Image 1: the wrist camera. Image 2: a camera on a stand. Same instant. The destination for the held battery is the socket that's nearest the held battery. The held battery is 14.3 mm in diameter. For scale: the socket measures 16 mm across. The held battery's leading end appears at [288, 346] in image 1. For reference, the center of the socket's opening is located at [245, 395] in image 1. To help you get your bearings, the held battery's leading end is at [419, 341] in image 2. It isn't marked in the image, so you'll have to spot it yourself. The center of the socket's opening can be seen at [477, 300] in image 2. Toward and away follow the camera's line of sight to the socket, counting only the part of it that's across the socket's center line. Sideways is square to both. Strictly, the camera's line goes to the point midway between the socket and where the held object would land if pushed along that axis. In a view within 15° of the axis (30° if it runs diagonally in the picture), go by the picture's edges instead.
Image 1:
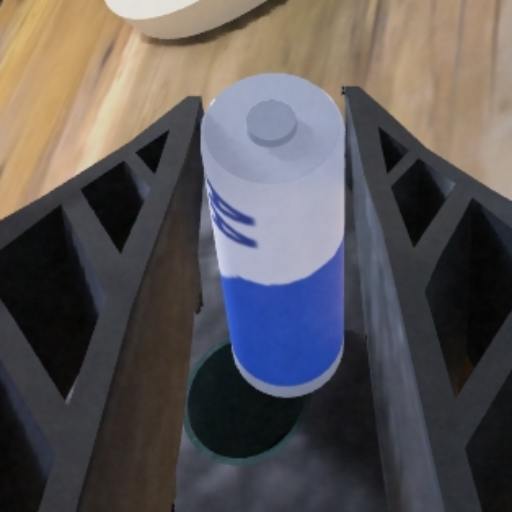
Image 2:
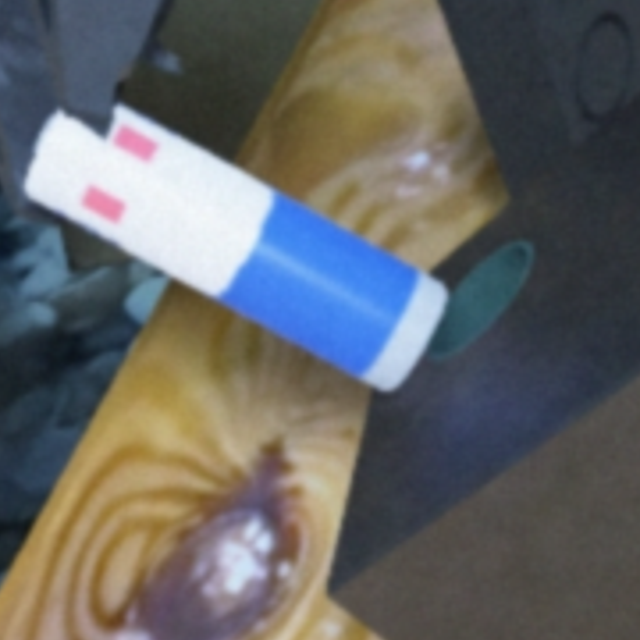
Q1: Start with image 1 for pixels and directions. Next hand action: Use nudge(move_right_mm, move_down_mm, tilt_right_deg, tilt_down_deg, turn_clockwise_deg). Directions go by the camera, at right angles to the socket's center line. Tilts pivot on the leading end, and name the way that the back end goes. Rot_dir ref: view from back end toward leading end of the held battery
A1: nudge(-6.3, 4.9, -14, -1, 0)
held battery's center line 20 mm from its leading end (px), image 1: [282, 270]
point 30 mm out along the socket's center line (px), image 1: [163, 285]
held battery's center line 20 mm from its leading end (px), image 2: [271, 259]
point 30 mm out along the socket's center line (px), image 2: [286, 134]
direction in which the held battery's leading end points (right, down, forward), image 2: [0.88, 0.47, 0.09]
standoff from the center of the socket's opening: 2 mm
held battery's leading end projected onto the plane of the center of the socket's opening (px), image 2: [433, 353]
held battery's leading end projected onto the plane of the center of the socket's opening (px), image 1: [292, 353]
